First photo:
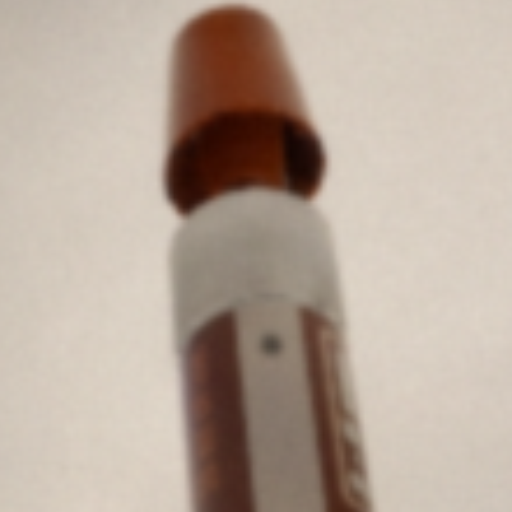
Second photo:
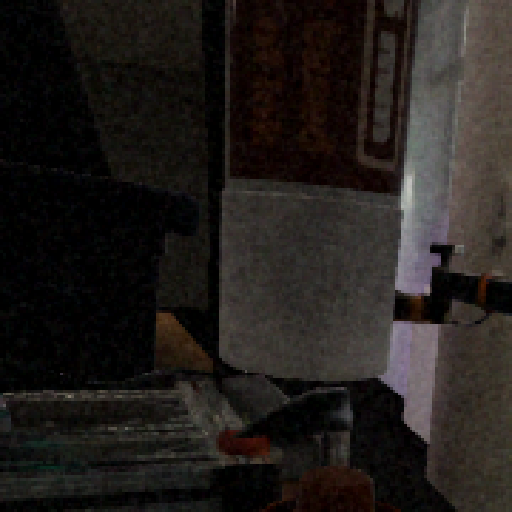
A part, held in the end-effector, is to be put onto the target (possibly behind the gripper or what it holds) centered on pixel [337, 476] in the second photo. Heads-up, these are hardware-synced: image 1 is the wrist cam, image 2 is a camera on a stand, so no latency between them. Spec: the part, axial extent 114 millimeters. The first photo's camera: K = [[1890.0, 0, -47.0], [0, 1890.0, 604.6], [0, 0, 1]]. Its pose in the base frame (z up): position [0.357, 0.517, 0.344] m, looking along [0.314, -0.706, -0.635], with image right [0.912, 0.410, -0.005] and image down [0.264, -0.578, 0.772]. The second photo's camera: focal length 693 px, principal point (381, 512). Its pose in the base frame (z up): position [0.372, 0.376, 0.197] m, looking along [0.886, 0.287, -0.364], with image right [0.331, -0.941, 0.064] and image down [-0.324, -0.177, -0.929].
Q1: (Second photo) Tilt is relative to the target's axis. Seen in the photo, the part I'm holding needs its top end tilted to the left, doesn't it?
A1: Yes
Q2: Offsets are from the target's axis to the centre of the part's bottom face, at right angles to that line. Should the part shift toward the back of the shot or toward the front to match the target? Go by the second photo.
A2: Toward the back
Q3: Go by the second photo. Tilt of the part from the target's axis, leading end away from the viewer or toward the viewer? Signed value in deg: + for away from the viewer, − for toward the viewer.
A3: 0.8
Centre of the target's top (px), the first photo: (249, 204)
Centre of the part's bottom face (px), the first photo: (250, 251)
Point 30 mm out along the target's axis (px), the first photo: (276, 387)
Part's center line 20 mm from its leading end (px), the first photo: (265, 384)
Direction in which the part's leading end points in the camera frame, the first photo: [0.02, -0.79, 0.61]
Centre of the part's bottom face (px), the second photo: (304, 364)
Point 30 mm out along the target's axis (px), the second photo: (348, 195)
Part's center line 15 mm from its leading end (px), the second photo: (313, 213)
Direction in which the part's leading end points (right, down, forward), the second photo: [-0.10, 0.92, 0.37]
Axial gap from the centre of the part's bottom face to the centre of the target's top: 13 mm
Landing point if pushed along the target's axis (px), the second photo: (302, 479)
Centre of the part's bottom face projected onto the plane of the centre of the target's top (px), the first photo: (239, 175)
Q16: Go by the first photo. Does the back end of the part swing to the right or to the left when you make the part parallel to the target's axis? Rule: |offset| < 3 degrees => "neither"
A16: neither
